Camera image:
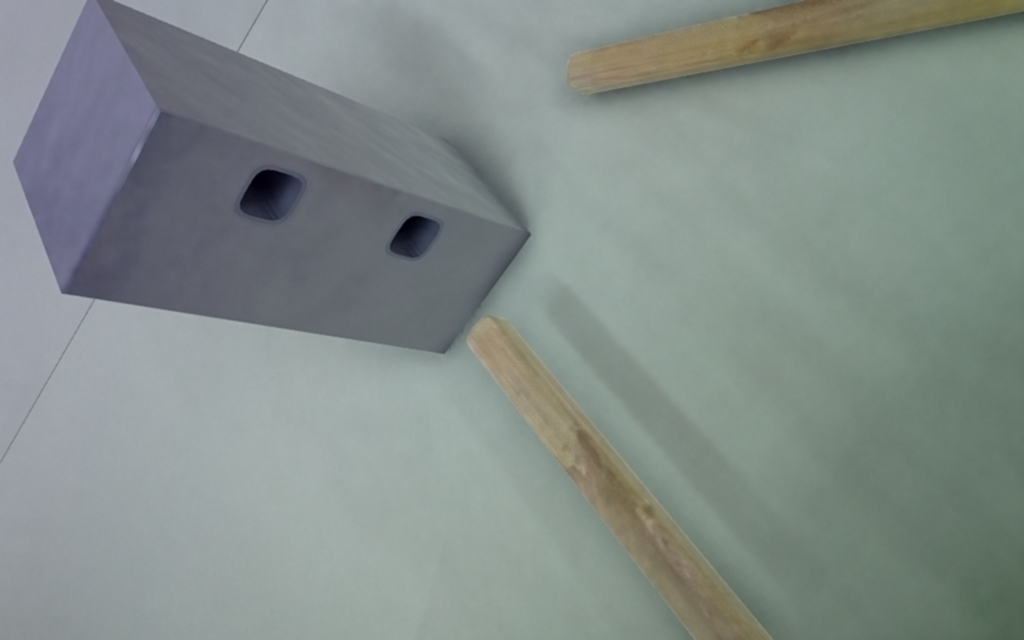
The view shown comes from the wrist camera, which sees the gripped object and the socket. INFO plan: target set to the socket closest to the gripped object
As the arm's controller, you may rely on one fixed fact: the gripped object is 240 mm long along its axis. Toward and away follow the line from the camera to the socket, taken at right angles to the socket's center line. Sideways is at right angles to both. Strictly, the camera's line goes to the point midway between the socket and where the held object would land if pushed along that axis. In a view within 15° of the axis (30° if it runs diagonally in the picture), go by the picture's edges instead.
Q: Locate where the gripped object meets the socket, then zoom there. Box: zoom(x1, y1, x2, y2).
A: zoom(310, 160, 590, 440)
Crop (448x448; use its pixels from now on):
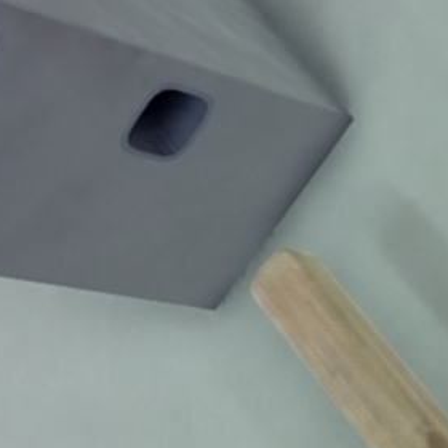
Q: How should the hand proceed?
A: Move the gripped object 5 mm closer to the camera. Then push it straight in.
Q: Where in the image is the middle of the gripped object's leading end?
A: (277, 267)
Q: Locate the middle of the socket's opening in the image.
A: (168, 123)
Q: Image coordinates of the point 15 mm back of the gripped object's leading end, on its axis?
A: (348, 356)
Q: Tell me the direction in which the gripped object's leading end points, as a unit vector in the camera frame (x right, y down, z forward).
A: [-0.53, -0.64, 0.56]
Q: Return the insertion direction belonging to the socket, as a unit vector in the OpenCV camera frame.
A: [-0.52, -0.65, 0.56]
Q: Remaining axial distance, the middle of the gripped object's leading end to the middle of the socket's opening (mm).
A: 23 mm
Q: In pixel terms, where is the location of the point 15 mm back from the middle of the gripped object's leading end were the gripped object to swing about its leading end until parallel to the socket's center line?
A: (346, 357)
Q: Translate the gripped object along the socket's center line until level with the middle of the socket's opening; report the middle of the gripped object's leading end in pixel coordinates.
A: (183, 144)
